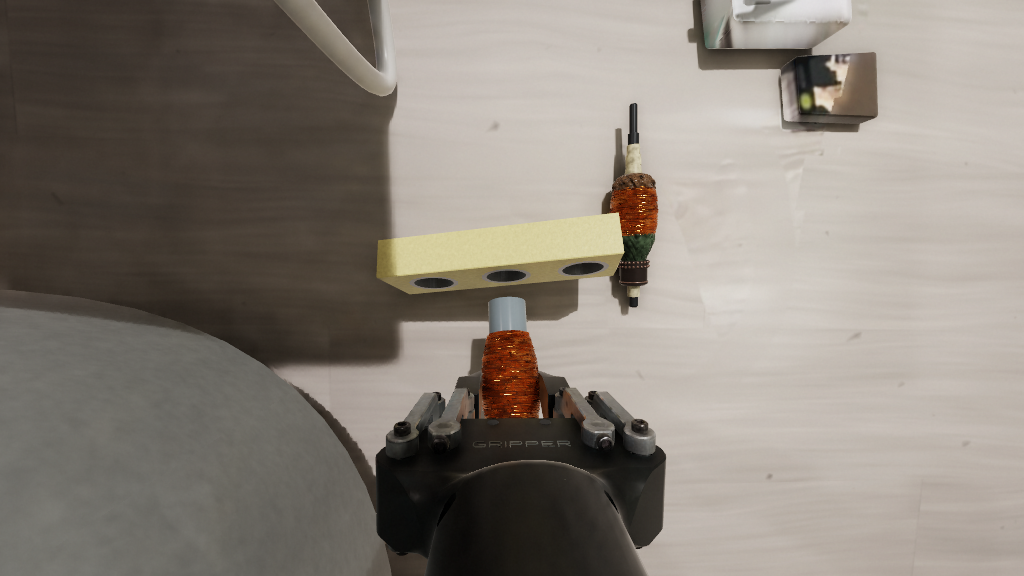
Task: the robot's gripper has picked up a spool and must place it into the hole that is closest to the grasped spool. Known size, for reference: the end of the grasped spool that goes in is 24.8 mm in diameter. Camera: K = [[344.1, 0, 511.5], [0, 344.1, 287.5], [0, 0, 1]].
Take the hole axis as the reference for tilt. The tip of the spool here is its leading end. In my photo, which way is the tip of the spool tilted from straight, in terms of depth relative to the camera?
Away from the camera
